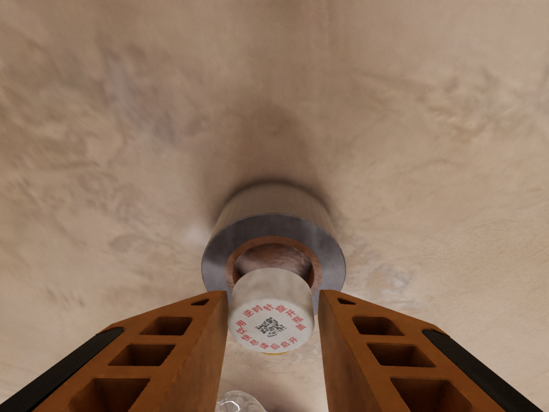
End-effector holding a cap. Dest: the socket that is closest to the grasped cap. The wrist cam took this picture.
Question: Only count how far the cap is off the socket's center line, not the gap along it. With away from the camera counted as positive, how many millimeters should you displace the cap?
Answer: -1.6 mm
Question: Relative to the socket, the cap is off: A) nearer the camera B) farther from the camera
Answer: B
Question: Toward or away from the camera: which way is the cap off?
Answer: Away from the camera
